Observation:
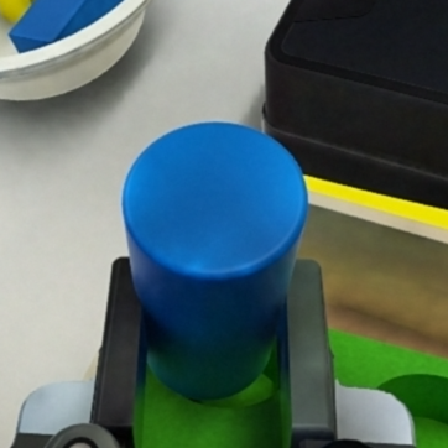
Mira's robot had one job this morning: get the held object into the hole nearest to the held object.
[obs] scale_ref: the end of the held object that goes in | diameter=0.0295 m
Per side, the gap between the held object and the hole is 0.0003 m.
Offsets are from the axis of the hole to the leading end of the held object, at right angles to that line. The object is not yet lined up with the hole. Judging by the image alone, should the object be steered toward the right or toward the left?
Toward the right
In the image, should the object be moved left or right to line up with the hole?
Right
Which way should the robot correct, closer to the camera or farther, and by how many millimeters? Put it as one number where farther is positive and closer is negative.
+0.7 mm
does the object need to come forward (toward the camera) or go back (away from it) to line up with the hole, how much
back, 0.7 mm
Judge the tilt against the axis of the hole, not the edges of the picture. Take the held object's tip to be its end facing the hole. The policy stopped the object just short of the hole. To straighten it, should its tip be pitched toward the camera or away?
Its tip should be pitched toward the camera.
